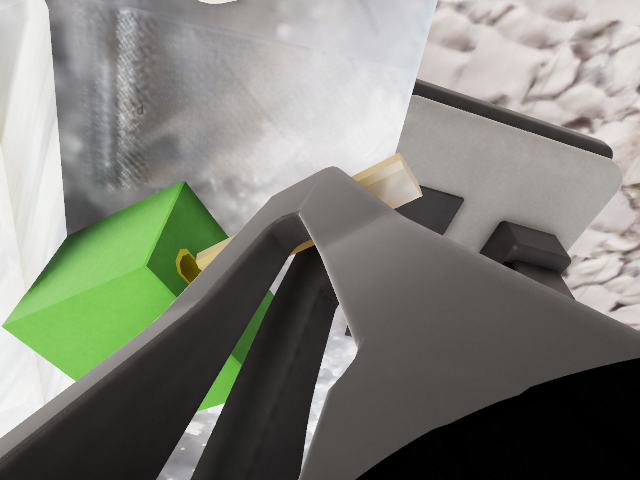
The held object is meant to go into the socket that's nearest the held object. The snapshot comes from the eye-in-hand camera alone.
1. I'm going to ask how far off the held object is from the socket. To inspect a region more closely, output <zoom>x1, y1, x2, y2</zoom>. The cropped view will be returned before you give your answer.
<zoom>150, 250, 250, 350</zoom>
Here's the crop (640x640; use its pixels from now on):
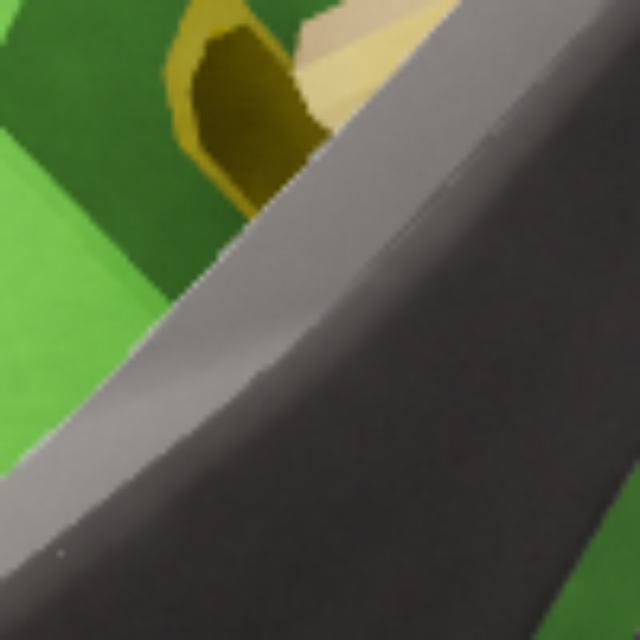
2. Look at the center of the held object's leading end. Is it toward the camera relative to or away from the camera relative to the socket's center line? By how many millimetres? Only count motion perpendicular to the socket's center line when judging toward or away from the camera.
0.3 mm away
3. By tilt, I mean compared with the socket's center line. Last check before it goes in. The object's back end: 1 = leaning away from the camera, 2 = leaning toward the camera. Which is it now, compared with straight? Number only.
2
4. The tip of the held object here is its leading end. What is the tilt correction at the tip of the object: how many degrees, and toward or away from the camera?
5° toward the camera
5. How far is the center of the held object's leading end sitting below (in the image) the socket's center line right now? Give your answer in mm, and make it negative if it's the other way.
-0.4
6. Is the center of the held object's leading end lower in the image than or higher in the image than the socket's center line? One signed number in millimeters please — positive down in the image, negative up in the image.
-0.4
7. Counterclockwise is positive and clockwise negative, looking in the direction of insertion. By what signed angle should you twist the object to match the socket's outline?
-9°
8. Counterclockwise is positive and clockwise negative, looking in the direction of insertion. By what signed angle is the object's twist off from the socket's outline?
+9°
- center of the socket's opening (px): x=307, y=178
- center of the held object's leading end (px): x=398, y=127
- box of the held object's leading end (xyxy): [295, 21, 494, 231]
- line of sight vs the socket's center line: 59°
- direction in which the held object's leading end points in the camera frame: [-0.85, 0.39, 0.36]
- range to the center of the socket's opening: 9.8 cm
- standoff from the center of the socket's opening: 3.5 mm
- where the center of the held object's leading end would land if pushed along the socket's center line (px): x=307, y=163
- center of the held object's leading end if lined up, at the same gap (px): x=399, y=141
